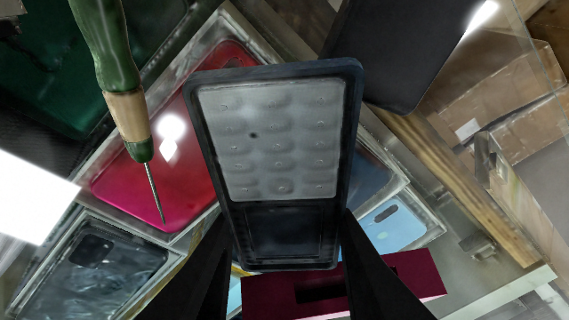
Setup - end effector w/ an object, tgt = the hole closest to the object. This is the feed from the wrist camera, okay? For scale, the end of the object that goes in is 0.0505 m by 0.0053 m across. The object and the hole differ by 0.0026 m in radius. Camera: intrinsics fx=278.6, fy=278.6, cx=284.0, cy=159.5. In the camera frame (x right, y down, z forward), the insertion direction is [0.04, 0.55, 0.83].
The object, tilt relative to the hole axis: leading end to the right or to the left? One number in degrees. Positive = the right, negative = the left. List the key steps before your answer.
Leading end at (288, 266)
50 mm back along its center line: (282, 210)
If it were straight, that would be at (285, 236)
The difference has a component of 2.8 px to the left
At about 2.47 px/mm, that's 2.8 / 2.47 = 1.1 mm
Its tail end leans asin(1.1 / 50) = 1° that way, so its leading end points to the right
So: 1

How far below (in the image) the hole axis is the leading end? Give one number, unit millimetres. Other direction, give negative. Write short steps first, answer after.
Leading end at (288, 266), hole at (347, 284)
Gap along the axis ≈ 1.9 mm
Pushed straight in, it lands at (288, 267)
Its miss has a component of 17.6 px toward the top of the picture
Scale that way ≈ 1.99 px/mm
Offset = 17.6 / 1.99 = 8.8 mm
So: -8.8

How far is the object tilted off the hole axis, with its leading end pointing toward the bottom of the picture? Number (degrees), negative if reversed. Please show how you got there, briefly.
Leading end at (288, 266)
50 mm back along its center line: (282, 210)
If it were straight, that would be at (285, 236)
The difference has a component of 27.0 px toward the top of the picture
At about 2.37 px/mm, that's 27.0 / 2.37 = 11.4 mm
Its tail end leans asin(11.4 / 50) = 13° that way, so its leading end points toward the bottom of the picture
So: 13

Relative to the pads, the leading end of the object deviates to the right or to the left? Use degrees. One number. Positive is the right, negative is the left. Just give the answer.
1

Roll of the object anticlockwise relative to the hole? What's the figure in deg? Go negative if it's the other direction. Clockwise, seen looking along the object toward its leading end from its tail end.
-8

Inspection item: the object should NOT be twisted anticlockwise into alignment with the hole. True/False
False
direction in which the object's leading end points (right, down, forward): [0.06, 0.73, 0.68]
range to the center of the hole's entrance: 16.4 cm
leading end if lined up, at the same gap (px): (347, 284)
